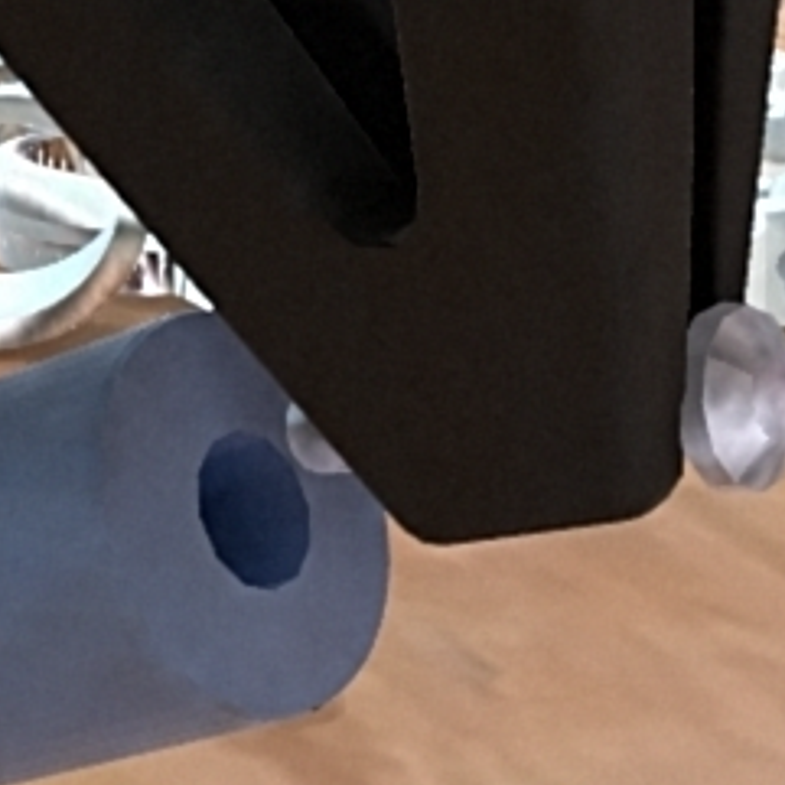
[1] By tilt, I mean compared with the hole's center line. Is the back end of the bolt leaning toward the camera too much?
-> Yes

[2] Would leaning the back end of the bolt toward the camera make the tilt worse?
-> Yes

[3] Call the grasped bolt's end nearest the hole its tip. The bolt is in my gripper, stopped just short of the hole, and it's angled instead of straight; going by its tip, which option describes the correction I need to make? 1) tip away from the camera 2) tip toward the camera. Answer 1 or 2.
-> 2

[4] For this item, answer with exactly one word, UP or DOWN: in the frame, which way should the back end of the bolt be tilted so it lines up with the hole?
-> UP

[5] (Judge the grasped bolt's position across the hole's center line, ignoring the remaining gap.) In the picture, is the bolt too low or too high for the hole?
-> It's too high in the picture.

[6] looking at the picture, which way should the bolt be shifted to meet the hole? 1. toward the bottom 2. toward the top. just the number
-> 1

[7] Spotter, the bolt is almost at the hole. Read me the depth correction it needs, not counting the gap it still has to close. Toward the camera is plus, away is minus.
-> -3.5 mm
